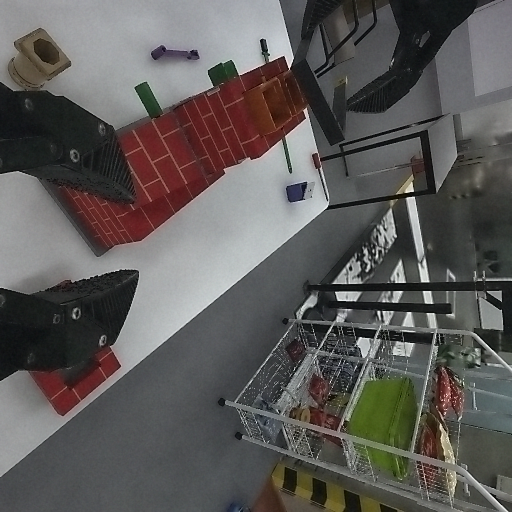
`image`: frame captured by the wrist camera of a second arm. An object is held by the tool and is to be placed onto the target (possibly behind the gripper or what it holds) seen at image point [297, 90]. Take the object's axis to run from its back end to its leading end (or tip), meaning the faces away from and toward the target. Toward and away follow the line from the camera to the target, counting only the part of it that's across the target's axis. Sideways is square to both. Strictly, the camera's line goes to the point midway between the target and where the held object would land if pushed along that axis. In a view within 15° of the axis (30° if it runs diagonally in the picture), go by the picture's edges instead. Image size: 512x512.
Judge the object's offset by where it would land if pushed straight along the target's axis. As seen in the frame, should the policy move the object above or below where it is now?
Below
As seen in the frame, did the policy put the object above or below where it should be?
Above
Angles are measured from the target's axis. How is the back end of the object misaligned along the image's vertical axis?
Tilted up
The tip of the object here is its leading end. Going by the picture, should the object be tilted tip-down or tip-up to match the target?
tip-up
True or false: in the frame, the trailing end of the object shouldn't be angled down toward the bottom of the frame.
False
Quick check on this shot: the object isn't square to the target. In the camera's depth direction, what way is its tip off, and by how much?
Toward the camera, 11°
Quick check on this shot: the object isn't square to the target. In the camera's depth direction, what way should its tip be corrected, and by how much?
Away from the camera, 11°
